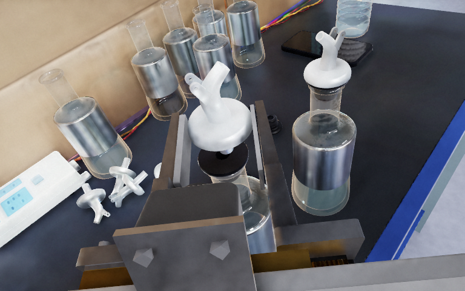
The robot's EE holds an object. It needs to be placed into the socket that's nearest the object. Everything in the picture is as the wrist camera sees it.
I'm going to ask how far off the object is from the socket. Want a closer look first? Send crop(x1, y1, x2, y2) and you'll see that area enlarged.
crop(180, 90, 290, 200)
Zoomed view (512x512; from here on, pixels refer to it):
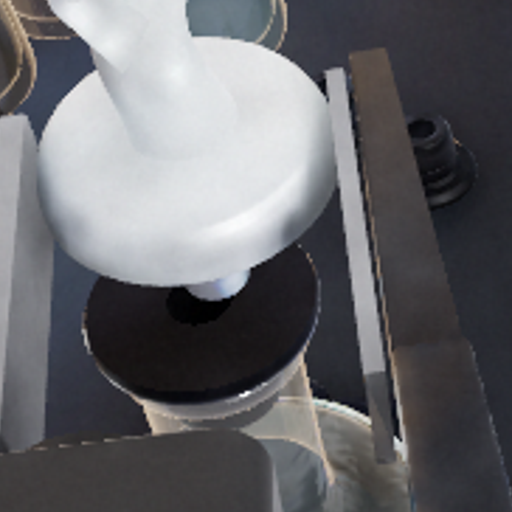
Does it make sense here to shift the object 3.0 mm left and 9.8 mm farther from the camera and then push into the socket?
No. Tilt the object's top 3.9 degrees farther from the camera, pivoting on its lower end. Then make that move, and guide it straight in.
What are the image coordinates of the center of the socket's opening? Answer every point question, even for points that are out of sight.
[199, 299]
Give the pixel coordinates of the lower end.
[216, 276]
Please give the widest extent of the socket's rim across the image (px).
69 px
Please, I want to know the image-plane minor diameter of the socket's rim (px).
48 px
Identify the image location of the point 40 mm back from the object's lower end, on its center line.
[152, 28]
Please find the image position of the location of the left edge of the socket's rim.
[166, 309]
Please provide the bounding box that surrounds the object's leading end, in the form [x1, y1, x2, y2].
[183, 250, 249, 302]
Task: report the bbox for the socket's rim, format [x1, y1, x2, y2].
[166, 274, 233, 325]
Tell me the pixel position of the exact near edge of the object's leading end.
[223, 301]
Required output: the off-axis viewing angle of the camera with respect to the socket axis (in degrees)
44.6 degrees
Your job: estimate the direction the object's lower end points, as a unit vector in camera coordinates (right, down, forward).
[0.15, 0.65, 0.74]
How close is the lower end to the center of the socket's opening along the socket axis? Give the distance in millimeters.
13.1 mm
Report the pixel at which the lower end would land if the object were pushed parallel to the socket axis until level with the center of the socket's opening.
[235, 344]
